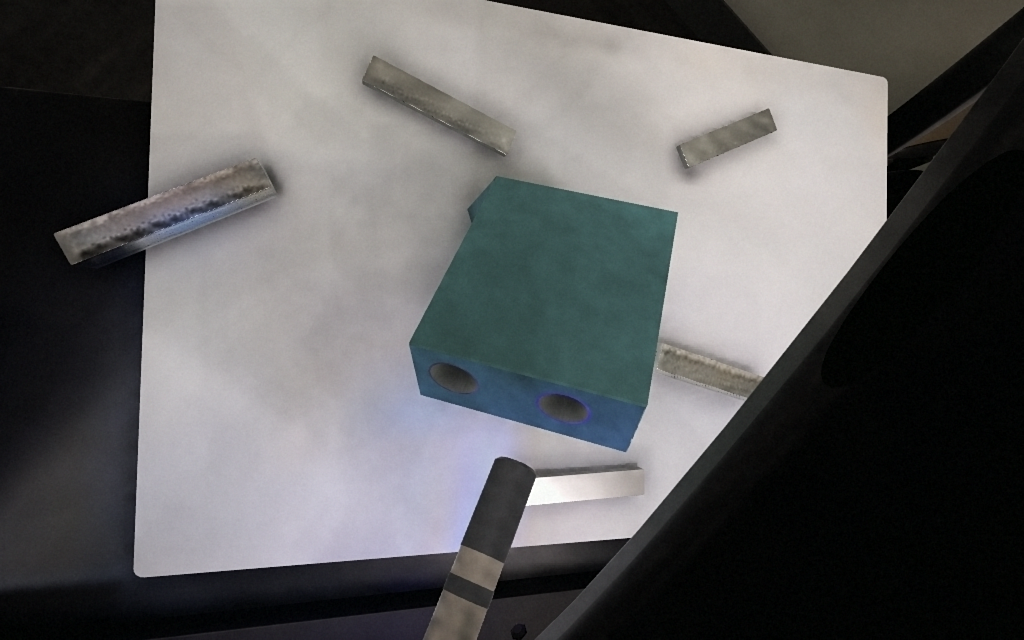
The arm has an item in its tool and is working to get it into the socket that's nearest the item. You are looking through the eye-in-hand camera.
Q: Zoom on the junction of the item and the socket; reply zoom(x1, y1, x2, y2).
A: zoom(430, 340, 690, 600)
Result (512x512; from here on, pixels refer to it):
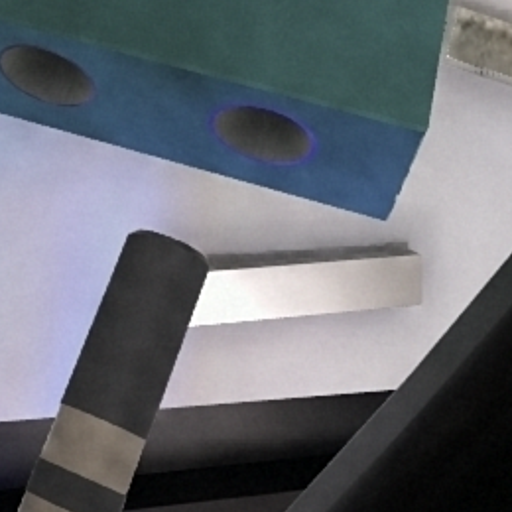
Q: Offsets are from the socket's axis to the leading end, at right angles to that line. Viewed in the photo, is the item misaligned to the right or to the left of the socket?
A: Left
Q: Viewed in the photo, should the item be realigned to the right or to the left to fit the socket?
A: Right
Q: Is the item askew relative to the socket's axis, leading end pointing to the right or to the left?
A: right
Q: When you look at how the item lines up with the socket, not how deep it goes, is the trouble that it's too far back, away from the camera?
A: Yes
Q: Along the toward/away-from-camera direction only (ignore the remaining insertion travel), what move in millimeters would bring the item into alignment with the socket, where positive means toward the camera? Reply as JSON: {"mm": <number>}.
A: {"mm": 2}
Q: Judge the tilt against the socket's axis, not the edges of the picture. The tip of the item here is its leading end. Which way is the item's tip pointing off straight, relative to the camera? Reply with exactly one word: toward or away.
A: toward
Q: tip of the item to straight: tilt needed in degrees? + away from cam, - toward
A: +11°
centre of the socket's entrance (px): (262, 135)
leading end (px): (170, 245)
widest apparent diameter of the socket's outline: 101 px
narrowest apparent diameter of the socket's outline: 50 px
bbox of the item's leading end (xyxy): [130, 226, 211, 264]
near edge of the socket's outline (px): (270, 110)
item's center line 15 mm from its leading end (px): (115, 390)
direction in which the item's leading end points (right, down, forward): [0.37, -0.82, 0.43]
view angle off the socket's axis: 60°
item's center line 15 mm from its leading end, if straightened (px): (126, 388)
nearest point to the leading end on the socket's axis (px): (229, 257)
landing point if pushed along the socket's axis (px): (207, 126)
